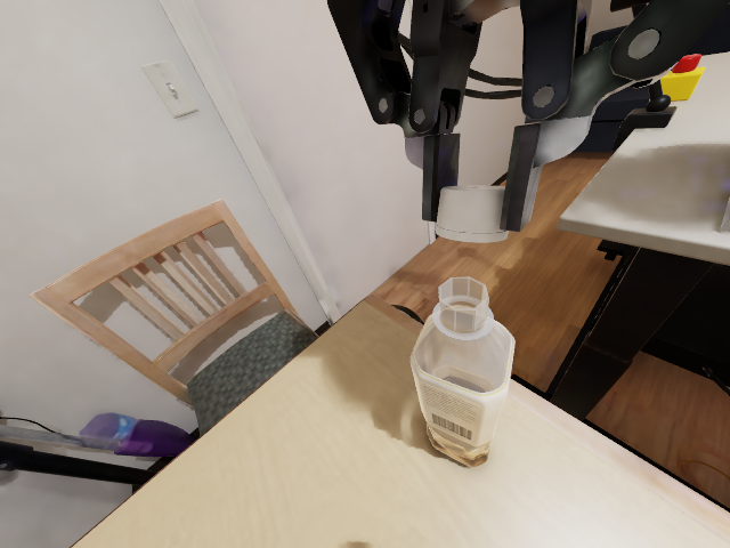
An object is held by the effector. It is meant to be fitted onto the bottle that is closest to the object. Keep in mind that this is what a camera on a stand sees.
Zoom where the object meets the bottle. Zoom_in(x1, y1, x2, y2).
zoom_in(350, 140, 560, 350)
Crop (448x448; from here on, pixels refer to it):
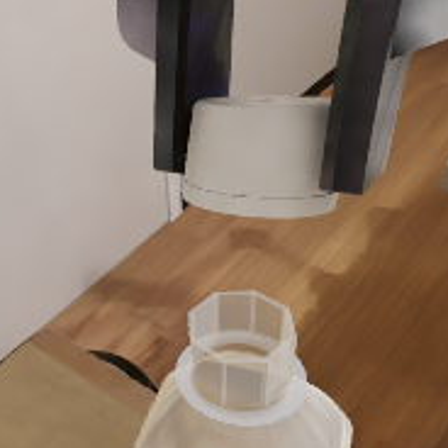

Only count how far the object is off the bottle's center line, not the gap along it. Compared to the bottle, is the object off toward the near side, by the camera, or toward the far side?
Toward the far side, 10.3 mm.

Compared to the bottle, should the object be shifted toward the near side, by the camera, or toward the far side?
Toward the near side, 10.3 mm.

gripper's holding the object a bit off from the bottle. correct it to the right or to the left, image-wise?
to the left

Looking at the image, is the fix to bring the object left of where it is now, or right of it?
The fix is to bring it left.

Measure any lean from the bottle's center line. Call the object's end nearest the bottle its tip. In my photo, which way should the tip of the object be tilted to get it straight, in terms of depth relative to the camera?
Away from the camera

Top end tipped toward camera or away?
away

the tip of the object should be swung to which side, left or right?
right

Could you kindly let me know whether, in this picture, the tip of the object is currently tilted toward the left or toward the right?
The tip is tilted toward the left.

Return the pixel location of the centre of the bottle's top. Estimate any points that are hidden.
[240, 324]

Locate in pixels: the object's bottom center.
[255, 200]

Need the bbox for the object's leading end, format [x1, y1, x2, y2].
[183, 184, 335, 219]

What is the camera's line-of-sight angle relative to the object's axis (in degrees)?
76.3

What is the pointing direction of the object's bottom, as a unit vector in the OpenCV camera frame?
[0.03, 0.92, 0.40]

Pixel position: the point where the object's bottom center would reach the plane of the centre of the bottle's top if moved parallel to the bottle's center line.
[251, 296]

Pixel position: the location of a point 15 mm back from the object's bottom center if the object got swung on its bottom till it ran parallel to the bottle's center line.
[258, 138]

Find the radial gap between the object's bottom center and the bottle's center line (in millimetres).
10.6
